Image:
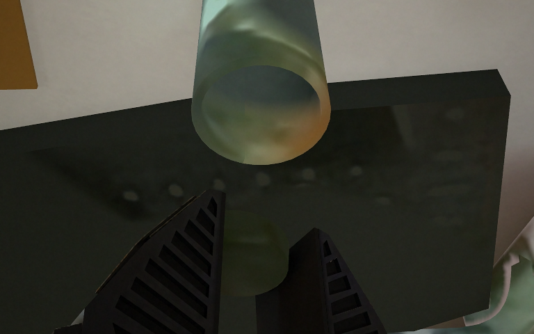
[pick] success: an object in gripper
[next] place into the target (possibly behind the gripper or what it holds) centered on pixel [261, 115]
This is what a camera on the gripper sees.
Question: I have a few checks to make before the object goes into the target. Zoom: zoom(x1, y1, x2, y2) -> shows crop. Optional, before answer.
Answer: zoom(120, 0, 450, 330)
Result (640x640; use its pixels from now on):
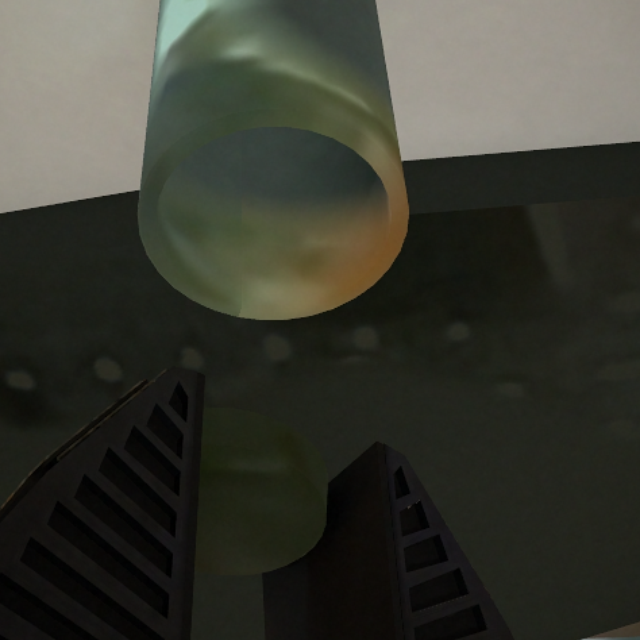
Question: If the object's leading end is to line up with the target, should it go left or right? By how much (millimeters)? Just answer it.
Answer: right, 6.4 mm
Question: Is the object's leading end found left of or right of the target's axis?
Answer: left
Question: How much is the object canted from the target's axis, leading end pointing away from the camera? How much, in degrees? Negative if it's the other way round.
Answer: 1
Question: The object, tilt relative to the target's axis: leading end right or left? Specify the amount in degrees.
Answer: right, 5°
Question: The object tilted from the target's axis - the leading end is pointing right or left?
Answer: right
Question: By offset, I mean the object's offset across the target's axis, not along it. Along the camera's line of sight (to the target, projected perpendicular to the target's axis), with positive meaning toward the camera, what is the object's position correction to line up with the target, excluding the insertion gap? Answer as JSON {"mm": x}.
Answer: {"mm": 15.1}
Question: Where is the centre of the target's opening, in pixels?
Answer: [273, 224]
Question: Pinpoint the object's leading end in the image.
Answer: [227, 474]
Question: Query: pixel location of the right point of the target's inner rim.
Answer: [391, 224]
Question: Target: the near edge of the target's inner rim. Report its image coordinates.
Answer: [274, 125]
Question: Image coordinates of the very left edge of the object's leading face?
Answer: [127, 468]
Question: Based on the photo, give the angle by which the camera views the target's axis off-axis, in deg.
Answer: 39°
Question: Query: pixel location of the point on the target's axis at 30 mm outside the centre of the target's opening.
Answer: [278, 381]
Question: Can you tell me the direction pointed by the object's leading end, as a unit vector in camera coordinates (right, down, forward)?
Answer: [0.06, -0.68, 0.73]
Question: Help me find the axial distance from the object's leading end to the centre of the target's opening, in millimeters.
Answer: 32.2 mm
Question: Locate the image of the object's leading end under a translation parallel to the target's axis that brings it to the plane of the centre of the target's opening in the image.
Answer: [230, 303]
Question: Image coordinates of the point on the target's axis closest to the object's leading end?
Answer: [278, 395]
